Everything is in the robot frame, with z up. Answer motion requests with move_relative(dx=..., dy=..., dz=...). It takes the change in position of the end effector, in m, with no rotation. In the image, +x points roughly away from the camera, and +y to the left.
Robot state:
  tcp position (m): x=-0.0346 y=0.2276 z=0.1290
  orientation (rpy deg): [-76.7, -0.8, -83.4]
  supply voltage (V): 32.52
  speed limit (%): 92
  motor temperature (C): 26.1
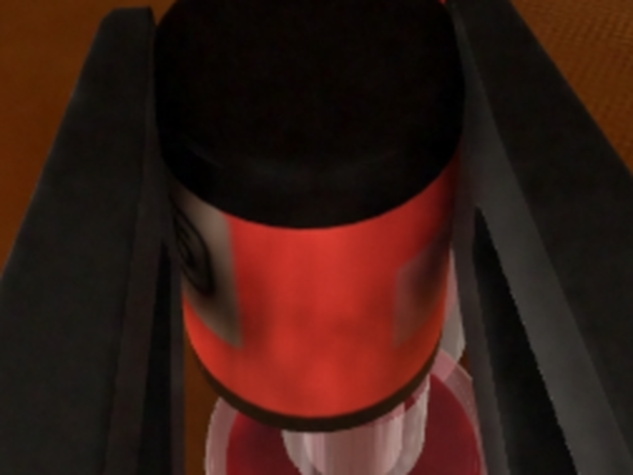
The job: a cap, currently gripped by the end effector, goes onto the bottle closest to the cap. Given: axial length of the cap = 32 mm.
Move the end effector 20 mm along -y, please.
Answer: move_relative(dx=0.0000, dy=-0.0200, dz=0.0000)
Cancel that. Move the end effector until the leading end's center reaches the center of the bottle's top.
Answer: move_relative(dx=-0.0014, dy=-0.0035, dz=-0.0043)
